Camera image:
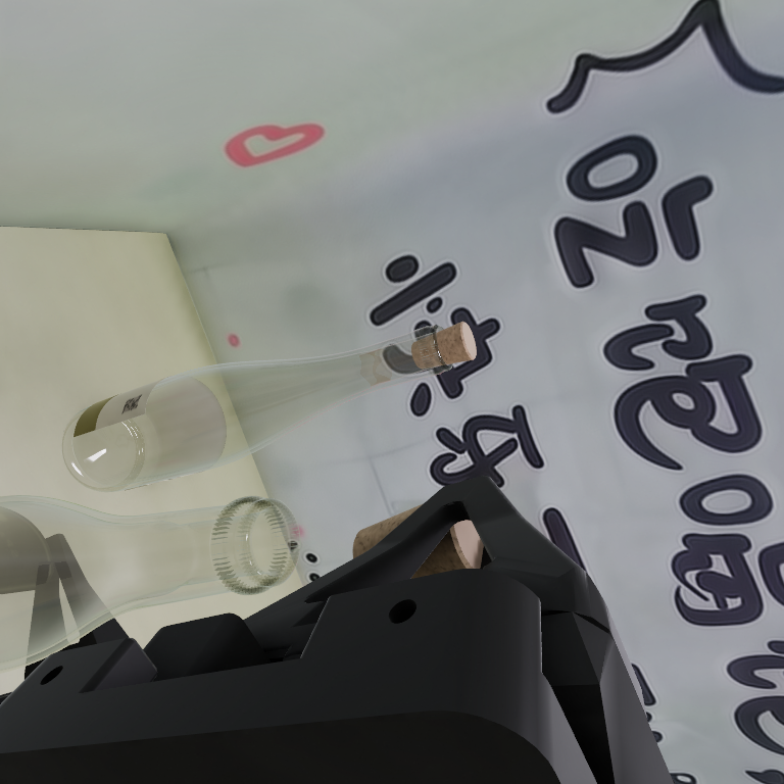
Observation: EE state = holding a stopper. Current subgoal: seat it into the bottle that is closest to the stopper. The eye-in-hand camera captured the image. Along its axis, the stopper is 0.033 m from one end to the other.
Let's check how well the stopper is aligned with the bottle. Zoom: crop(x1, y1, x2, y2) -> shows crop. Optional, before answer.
crop(150, 410, 460, 720)
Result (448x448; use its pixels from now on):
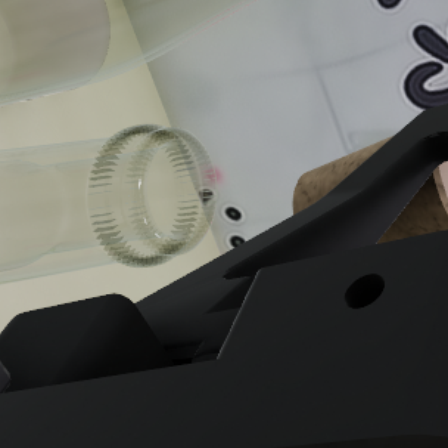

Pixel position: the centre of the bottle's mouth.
[182, 188]

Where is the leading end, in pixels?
[313, 213]

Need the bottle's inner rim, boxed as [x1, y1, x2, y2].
[148, 139, 212, 239]

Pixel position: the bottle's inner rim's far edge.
[212, 185]

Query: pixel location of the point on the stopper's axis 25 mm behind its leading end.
[421, 185]

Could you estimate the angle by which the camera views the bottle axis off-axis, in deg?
49.9 degrees

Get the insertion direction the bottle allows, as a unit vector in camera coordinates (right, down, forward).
[-0.88, 0.24, 0.42]

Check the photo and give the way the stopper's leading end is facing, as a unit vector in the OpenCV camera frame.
[-0.85, 0.35, 0.40]

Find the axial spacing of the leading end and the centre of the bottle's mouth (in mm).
33.9 mm

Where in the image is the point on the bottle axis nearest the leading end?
[309, 169]

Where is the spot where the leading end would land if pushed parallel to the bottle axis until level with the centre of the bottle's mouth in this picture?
[184, 229]

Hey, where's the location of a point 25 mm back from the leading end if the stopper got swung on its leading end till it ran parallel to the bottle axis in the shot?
[425, 200]

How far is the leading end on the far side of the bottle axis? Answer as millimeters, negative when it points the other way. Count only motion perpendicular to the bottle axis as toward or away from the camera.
-0.1

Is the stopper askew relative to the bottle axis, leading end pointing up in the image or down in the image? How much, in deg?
down, 6.5 degrees
